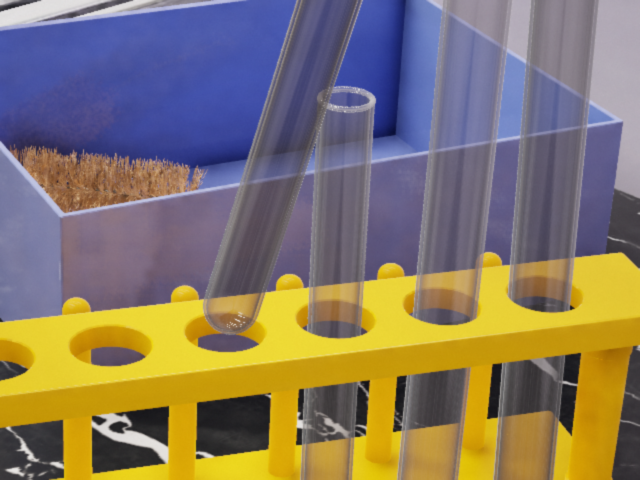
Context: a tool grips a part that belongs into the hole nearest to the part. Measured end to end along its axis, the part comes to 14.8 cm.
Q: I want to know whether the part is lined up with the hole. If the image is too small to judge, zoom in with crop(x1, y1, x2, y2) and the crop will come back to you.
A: crop(70, 130, 370, 430)
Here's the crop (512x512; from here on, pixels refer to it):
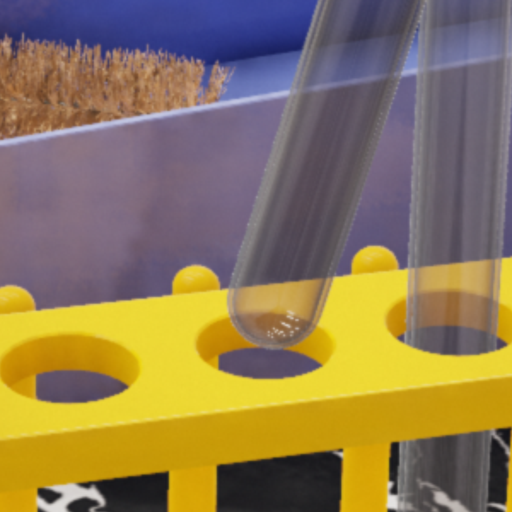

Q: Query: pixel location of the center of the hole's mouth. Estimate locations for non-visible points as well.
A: (265, 343)

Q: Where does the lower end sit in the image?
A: (263, 339)

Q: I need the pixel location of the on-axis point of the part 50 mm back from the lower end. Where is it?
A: (348, 73)

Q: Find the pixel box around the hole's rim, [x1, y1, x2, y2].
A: [196, 310, 333, 377]

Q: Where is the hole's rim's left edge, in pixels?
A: (195, 341)

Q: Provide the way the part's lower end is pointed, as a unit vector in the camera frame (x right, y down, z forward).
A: [-0.28, 0.82, 0.51]

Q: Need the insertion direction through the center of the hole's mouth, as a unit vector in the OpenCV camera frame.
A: [-0.05, 0.89, 0.45]

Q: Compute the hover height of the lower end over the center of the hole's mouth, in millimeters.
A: 6 mm

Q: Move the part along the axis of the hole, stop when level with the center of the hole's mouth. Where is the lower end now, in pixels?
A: (262, 371)

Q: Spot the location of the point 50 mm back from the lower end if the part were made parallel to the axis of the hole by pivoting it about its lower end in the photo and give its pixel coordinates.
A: (271, 48)

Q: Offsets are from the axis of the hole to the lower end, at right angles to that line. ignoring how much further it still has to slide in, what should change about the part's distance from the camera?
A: make it farther

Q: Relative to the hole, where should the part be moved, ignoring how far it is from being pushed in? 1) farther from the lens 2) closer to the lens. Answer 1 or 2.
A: 1

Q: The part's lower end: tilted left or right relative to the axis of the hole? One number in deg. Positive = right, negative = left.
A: -13

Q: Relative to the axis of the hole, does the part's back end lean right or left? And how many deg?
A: Right, 13°

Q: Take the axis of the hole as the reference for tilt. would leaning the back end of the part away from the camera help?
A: yes
